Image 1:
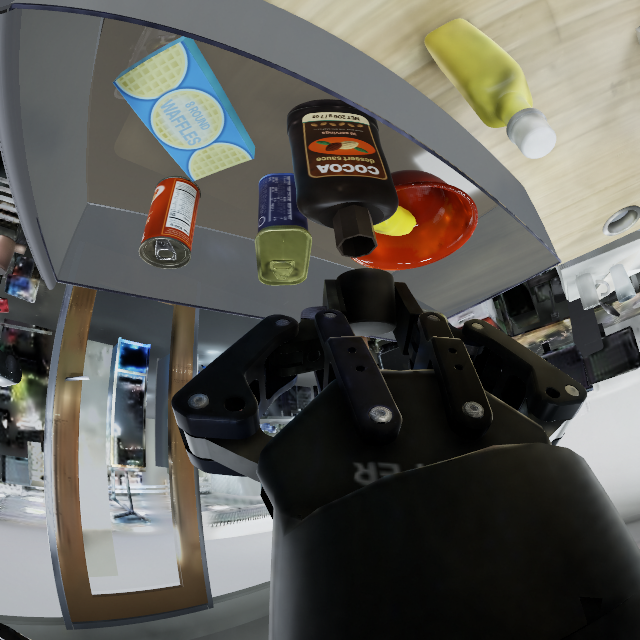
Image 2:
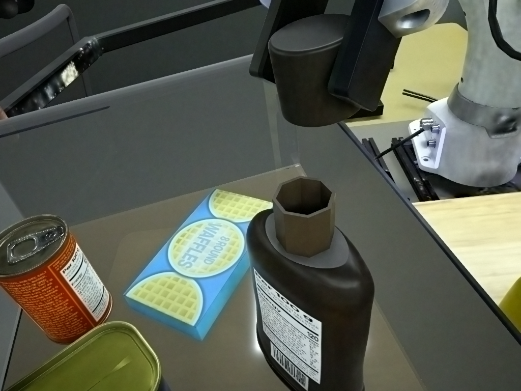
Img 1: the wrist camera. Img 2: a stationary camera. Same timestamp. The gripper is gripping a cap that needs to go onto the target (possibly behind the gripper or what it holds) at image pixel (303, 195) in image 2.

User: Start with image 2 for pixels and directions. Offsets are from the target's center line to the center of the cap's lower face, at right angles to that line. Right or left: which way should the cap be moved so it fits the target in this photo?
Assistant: left
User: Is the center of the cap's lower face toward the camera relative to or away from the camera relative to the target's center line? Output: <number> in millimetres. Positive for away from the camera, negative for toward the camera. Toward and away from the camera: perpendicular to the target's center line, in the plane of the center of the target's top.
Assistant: 14.1
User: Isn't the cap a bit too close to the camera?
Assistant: No
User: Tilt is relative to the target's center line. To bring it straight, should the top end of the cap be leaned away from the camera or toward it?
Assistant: Lean it 2 degrees away from the camera.
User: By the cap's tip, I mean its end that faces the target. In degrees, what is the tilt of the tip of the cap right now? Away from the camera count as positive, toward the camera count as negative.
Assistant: +2°
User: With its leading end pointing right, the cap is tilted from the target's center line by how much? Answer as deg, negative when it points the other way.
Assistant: 8
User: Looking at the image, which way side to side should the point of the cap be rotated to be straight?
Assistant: Left
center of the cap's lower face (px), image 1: (364, 280)
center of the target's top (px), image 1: (357, 246)
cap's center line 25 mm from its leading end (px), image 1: (366, 326)
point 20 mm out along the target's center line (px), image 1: (362, 275)
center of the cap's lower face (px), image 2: (322, 103)
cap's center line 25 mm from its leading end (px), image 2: (311, 36)
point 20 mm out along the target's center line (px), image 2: (302, 154)
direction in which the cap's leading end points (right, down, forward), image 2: [0.25, 0.71, 0.66]
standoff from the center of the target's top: 32.4 mm
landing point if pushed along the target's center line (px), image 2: (322, 172)
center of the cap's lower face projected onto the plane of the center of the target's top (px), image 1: (355, 230)
